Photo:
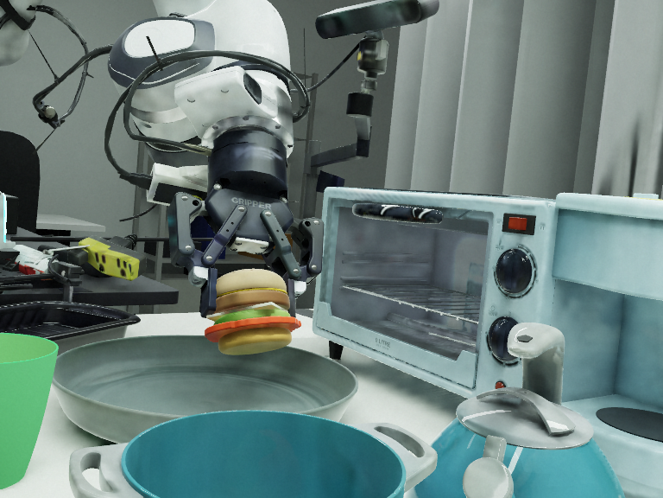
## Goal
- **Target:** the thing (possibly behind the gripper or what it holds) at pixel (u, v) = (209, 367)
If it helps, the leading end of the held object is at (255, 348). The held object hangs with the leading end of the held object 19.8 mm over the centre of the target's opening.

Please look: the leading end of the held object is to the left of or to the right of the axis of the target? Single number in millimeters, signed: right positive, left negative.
37
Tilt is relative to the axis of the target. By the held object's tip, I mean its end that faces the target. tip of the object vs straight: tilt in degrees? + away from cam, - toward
-23°
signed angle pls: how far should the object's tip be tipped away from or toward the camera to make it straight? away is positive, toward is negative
+23°
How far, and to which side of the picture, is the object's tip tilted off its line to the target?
10° to the right
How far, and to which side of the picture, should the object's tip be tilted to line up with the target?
10° to the left
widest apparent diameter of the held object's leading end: 71 px
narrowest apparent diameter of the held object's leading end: 11 px
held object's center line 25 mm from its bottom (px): (252, 319)
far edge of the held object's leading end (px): (256, 354)
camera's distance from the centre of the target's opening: 57.5 cm
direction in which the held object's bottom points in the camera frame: [0.14, 0.95, -0.29]
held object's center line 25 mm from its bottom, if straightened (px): (258, 319)
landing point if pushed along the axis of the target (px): (253, 371)
